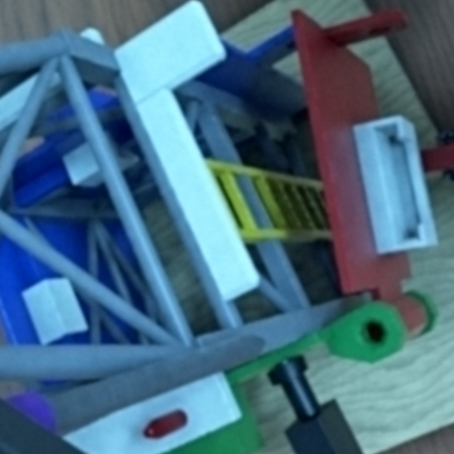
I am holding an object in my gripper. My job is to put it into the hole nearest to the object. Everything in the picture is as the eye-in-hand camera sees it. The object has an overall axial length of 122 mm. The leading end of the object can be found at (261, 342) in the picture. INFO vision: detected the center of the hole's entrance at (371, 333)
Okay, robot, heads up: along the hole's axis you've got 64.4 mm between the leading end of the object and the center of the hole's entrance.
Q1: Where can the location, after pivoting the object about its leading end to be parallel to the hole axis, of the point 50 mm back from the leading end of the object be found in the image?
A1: (171, 372)
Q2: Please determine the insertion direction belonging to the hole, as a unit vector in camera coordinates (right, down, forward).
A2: [0.43, 0.08, 0.90]
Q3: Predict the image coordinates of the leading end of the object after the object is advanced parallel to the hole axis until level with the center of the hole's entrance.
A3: (332, 319)
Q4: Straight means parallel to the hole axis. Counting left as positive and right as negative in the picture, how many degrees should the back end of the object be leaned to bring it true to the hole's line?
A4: -8°
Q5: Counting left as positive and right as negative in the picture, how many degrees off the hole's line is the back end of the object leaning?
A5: 8°
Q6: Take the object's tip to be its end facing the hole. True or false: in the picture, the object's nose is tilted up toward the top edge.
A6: True
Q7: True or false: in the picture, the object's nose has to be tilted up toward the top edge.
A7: False
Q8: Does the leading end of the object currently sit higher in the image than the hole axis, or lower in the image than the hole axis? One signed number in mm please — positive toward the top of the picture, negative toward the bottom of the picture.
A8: 4
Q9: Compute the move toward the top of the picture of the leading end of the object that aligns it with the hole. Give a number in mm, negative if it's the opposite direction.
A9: -4
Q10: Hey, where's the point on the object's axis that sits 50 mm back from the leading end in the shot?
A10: (140, 385)
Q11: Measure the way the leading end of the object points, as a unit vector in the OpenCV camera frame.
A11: [0.55, 0.02, 0.83]
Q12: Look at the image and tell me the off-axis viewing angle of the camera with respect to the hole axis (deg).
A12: 14°
